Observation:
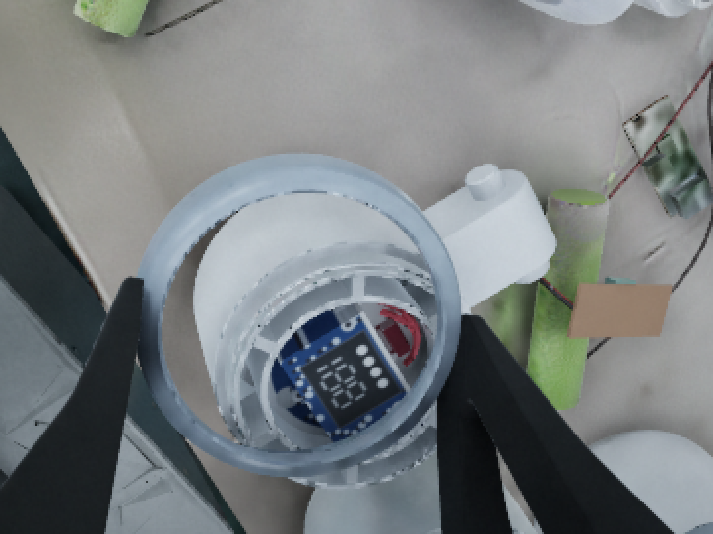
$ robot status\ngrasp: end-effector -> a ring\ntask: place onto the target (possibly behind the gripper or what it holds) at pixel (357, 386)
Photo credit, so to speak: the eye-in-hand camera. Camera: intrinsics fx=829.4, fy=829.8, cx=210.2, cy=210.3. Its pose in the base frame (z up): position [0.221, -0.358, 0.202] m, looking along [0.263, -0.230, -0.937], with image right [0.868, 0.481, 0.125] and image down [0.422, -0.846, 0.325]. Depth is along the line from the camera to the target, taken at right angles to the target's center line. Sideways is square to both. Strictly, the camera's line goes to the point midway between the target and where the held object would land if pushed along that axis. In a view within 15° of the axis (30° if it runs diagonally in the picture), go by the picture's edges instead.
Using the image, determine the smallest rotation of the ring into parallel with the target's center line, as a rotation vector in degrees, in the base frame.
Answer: [5, 6, 0]

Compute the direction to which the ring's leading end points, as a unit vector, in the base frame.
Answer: [0.11, -0.08, -0.99]

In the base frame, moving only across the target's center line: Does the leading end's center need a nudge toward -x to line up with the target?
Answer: no

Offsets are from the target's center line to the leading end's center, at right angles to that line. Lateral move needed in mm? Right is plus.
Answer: 4 mm

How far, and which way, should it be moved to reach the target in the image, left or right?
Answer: 4 mm right

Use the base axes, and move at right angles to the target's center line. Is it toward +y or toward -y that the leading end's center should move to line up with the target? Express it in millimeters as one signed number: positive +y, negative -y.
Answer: -11

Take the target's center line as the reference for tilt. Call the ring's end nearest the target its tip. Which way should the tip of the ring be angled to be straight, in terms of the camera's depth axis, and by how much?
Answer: Toward the camera, 7.9°

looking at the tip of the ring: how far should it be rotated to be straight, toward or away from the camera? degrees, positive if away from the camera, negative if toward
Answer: -7.9°

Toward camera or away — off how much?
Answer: 26 mm toward the camera.

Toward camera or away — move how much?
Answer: 26 mm away from the camera.

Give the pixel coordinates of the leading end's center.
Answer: (292, 311)

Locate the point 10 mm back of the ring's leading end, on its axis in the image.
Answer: (301, 329)

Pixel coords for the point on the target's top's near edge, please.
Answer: (304, 286)

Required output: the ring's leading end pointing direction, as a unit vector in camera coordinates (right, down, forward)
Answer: [-0.07, -0.21, 0.98]

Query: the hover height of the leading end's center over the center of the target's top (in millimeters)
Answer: 7 mm

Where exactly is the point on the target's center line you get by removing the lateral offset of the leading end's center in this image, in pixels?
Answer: (366, 403)

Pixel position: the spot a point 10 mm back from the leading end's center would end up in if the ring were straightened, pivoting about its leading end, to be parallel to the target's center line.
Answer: (305, 336)

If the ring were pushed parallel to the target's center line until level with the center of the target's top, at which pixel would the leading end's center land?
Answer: (285, 296)
